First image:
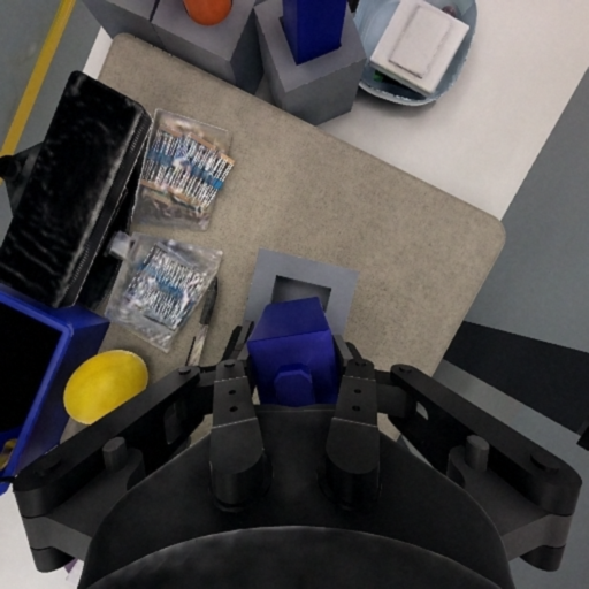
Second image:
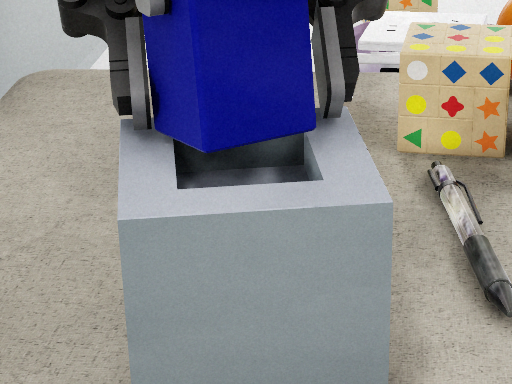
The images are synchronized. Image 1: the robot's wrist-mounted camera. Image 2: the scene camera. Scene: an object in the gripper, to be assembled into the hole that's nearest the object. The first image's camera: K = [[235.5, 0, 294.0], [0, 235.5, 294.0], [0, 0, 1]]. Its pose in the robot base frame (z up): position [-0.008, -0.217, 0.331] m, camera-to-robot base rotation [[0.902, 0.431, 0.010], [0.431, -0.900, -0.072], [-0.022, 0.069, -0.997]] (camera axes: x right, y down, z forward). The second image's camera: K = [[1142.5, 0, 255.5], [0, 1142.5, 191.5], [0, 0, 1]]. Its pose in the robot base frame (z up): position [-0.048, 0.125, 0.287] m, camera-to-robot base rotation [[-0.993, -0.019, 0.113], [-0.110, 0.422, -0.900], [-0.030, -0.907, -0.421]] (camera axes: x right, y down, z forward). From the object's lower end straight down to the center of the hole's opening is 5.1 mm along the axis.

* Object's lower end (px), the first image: [296, 325]
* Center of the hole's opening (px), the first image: [297, 309]
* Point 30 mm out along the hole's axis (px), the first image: [296, 314]
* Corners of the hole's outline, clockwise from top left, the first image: [276, 274], [332, 288], [318, 343], [263, 329]
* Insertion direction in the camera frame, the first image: [0.02, -0.07, 1.00]
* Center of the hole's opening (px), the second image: [244, 156]
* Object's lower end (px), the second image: [234, 130]
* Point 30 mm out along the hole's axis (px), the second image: [241, 76]
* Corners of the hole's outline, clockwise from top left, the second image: [172, 135], [304, 126], [324, 180], [176, 190]
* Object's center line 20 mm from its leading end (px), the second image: [229, 76]
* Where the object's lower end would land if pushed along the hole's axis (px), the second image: [234, 143]
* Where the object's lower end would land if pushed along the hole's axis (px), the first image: [296, 324]
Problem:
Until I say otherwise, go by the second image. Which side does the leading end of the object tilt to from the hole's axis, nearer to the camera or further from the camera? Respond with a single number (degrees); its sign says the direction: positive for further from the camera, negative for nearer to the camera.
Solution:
-8
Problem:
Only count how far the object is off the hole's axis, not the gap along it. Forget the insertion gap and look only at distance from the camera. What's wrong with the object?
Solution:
Too far from the camera.
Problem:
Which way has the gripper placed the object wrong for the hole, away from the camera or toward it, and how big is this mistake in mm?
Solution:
Away from the camera, 12.7 mm.
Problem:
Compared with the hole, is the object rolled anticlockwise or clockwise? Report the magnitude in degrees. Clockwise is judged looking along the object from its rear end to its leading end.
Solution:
23° anticlockwise
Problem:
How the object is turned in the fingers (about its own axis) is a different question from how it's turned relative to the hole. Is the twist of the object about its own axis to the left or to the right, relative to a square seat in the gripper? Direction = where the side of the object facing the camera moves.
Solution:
Right
